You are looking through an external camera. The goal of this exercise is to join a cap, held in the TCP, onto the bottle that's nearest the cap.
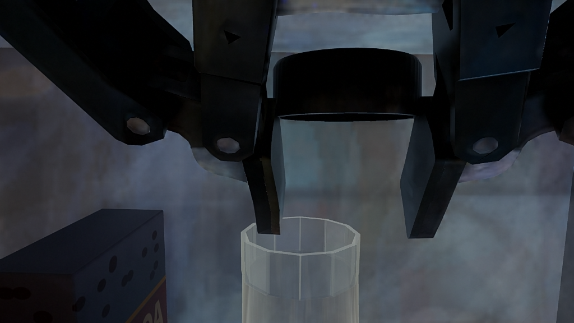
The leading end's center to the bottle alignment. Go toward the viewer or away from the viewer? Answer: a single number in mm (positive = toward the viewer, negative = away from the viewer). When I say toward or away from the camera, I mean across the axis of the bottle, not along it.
-0.5
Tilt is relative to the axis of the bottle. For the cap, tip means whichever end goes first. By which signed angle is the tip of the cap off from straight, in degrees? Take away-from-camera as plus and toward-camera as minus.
-5°
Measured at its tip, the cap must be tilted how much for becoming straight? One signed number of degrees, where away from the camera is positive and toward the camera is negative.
+5°
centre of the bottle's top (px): (300, 232)
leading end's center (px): (345, 118)
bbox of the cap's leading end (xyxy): [273, 112, 420, 122]
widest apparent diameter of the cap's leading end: 148 px
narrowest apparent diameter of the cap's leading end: 10 px
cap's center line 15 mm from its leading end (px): (345, 64)
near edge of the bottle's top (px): (296, 254)
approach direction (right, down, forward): [-0.01, 0.99, 0.13]
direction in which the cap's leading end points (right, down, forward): [-0.01, 1.00, 0.04]
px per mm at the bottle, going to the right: 3.4
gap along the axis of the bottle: 34.0 mm
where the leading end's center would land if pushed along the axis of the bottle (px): (341, 235)
